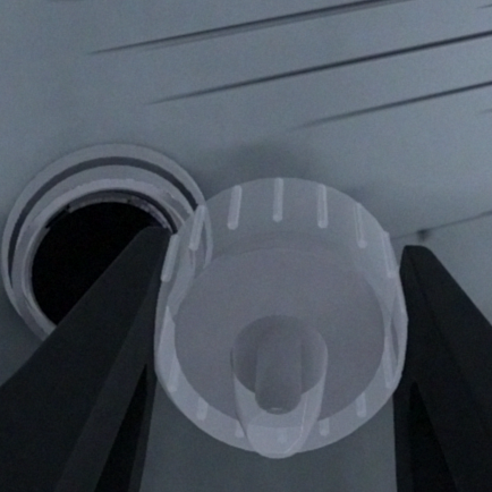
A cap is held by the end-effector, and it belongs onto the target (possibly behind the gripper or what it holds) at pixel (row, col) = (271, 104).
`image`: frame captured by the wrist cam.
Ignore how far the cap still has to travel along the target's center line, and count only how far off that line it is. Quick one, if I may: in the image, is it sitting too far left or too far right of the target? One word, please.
right
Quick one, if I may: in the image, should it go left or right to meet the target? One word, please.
left
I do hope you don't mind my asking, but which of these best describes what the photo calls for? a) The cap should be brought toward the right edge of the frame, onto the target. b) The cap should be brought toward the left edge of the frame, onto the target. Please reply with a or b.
b
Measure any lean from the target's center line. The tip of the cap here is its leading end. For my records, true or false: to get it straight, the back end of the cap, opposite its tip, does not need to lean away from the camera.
True
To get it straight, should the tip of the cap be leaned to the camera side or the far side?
Lean it 5° to the far side.
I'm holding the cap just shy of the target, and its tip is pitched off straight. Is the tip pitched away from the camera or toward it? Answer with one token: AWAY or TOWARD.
TOWARD
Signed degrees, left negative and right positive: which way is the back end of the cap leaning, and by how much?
-15°
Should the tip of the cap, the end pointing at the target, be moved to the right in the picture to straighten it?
No
